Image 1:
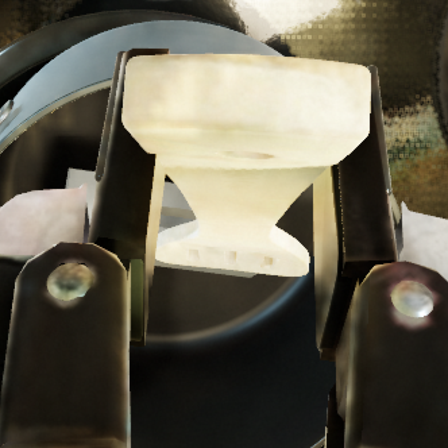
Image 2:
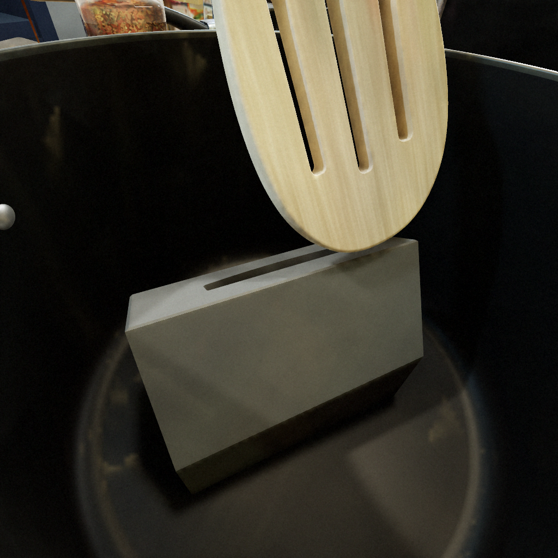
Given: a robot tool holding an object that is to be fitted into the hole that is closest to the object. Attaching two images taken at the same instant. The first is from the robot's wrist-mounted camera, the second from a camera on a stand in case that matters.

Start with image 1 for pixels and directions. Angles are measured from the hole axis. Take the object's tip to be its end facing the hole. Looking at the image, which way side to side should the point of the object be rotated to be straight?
Left

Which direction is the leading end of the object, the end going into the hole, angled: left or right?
right

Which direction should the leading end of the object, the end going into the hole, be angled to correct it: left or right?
left

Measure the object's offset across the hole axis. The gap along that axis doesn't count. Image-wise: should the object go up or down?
Up

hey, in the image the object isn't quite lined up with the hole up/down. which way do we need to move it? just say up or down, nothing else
up

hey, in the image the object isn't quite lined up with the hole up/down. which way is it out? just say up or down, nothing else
down

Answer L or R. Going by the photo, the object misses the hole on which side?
R

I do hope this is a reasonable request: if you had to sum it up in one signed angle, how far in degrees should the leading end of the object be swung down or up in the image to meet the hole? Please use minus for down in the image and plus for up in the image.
-3°

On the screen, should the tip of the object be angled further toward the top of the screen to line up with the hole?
No
